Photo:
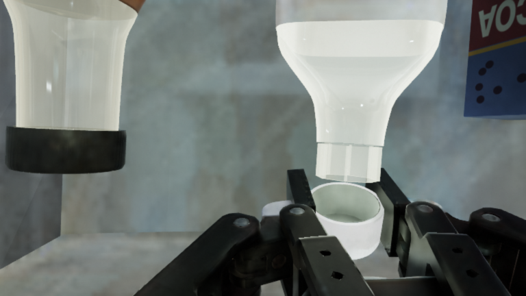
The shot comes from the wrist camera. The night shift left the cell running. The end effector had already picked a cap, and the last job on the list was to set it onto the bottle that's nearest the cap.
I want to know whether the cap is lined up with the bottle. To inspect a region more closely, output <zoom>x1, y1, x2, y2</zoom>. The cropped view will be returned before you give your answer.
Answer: <zoom>280, 160, 400, 280</zoom>
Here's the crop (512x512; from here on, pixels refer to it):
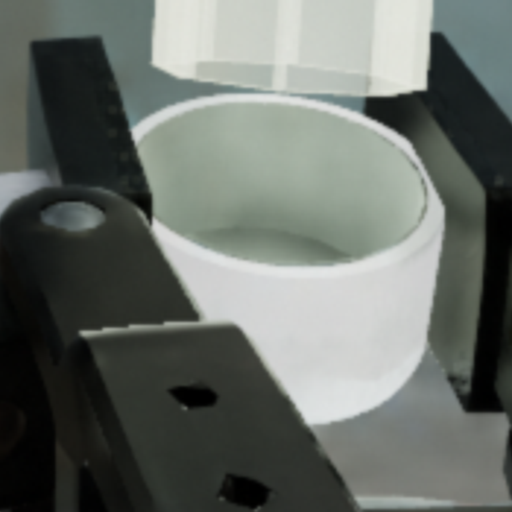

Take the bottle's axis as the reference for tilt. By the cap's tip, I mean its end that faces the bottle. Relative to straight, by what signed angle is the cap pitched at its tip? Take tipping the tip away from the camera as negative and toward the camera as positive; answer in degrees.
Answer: +23°

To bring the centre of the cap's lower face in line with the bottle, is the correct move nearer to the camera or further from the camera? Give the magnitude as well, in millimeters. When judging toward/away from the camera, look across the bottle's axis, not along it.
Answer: Unclear from this view: somewhere between 2.0 mm nearer and 9.0 mm further. I'd look again from closer, or from another side.
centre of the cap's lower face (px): (275, 177)
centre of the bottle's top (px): (285, 76)
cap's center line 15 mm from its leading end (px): (263, 308)
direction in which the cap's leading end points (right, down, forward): [-0.01, -0.90, -0.43]
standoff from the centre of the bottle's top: 9.1 mm
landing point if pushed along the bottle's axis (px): (283, 79)
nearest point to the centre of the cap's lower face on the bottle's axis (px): (278, 172)
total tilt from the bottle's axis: 23 deg
